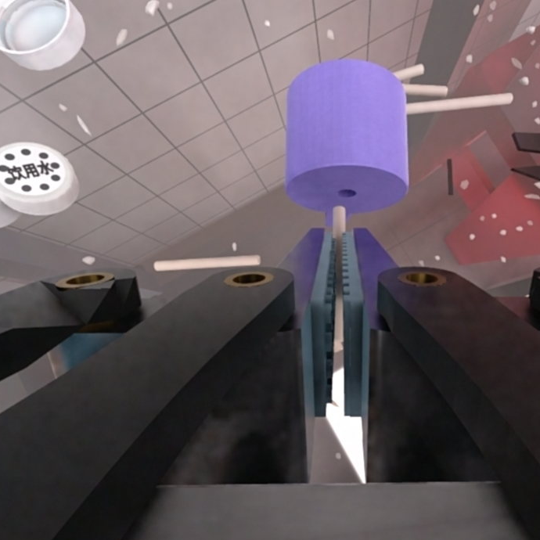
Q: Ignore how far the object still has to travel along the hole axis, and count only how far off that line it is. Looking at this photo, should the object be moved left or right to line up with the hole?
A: It should be moved right.

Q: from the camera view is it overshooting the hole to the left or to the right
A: to the left

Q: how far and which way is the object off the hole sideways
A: 2.6 mm left

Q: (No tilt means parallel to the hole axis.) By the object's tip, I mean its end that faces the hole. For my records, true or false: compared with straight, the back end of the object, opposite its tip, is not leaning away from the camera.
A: True

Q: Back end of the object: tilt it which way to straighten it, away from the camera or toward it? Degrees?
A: Away from the camera, 5°

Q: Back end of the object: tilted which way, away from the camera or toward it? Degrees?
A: Toward the camera, 5°
